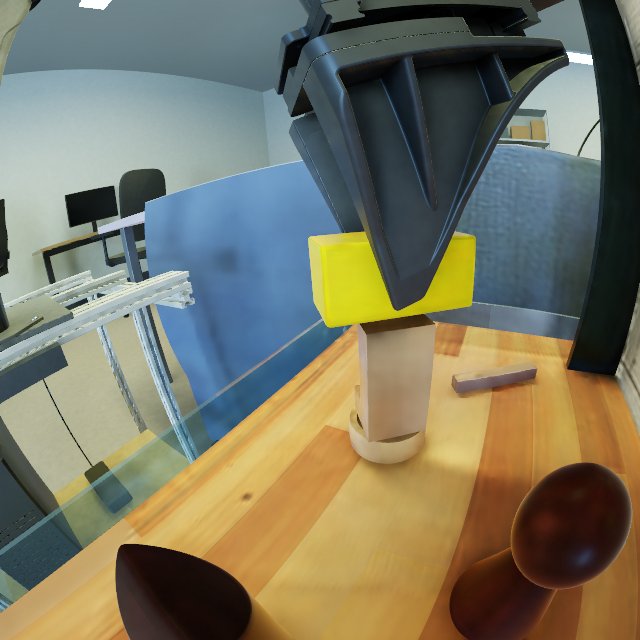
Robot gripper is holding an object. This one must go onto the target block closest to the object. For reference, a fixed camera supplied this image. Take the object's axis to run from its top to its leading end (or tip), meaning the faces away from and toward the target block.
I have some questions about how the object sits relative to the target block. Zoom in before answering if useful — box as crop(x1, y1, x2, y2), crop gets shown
crop(240, 200, 480, 440)
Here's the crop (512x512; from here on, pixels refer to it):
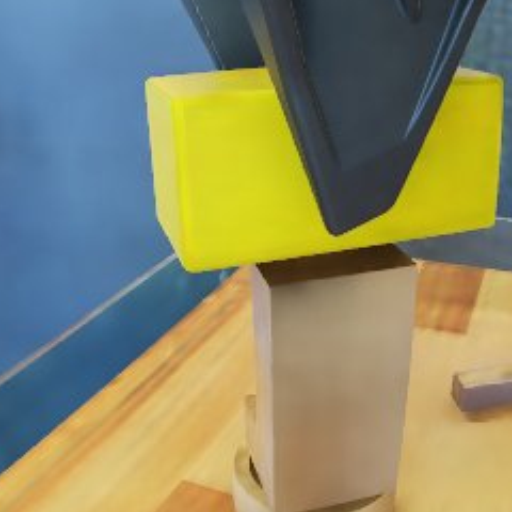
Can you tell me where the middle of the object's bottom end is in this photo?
x=324, y=223
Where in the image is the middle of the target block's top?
x=333, y=258
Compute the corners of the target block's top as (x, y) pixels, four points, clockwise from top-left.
x=248, y=254, x=385, y=235, x=419, y=263, x=270, y=286
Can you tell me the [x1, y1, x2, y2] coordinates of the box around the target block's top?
[248, 235, 419, 286]
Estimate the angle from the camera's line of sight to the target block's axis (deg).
67
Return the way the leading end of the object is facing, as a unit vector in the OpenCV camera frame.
[0.08, 0.92, 0.38]
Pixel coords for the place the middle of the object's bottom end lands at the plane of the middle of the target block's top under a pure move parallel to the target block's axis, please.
x=325, y=258
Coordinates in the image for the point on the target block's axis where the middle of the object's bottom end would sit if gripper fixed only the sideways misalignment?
x=333, y=223
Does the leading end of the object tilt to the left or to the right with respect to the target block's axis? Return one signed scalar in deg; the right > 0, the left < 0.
-1
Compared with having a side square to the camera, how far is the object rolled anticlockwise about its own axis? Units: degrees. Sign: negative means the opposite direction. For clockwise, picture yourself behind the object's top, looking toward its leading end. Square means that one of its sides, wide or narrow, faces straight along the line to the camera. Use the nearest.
23
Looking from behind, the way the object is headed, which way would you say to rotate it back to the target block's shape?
Clockwise.
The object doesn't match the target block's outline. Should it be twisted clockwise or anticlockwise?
clockwise
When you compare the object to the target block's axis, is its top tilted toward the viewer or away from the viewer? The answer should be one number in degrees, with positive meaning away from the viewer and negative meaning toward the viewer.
0
